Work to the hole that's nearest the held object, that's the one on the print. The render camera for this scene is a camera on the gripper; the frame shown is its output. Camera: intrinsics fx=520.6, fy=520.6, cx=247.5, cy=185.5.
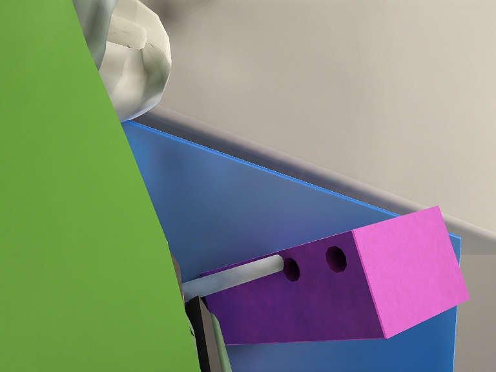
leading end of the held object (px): [280, 262]
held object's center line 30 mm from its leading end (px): [206, 285]
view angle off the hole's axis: 53 degrees
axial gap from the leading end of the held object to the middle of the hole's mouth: 1.2 mm
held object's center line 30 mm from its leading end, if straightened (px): [207, 284]
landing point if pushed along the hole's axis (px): [282, 261]
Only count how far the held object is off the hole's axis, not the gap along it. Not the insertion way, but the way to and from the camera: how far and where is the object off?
3.2 mm too far from the camera
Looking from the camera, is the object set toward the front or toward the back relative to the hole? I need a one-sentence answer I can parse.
It is set toward the back.
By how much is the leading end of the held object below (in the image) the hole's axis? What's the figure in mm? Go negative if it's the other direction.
-3.6
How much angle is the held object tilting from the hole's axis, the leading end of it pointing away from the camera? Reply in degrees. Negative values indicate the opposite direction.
-1
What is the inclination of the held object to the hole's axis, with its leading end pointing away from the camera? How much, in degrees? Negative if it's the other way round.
-1
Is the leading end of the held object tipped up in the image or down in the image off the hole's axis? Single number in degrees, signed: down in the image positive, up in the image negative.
-1
